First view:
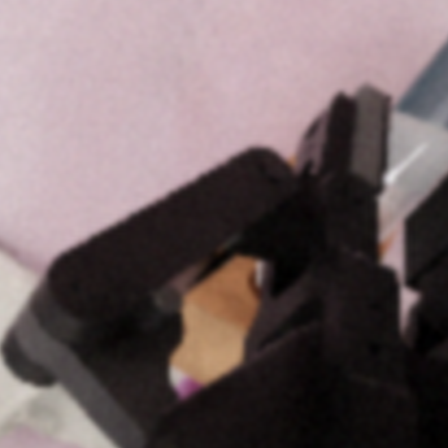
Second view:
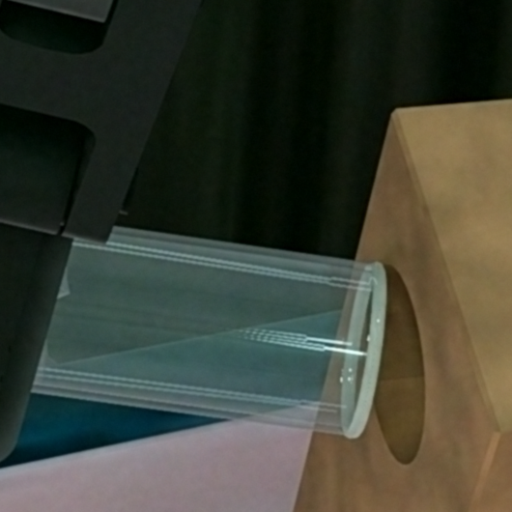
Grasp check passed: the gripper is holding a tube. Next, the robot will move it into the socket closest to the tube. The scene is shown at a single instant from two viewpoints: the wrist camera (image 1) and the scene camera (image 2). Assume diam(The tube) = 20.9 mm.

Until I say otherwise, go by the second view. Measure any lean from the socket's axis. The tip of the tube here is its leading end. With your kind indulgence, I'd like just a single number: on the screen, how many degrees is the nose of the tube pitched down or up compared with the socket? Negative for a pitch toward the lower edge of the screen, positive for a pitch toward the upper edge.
-14°
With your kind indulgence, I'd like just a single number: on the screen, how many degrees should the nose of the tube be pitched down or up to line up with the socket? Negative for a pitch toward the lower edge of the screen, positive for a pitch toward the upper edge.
+14°
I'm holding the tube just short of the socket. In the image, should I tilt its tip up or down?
Up
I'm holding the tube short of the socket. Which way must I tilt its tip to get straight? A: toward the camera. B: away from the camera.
B
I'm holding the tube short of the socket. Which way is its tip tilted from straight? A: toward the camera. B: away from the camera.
A
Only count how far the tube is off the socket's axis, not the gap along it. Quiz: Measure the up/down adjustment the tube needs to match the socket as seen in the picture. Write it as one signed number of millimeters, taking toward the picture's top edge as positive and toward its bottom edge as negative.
-1.9 mm
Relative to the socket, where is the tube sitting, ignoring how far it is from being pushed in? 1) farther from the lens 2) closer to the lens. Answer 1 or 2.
2
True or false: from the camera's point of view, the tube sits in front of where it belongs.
True
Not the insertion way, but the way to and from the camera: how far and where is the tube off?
3.0 mm too close to the camera
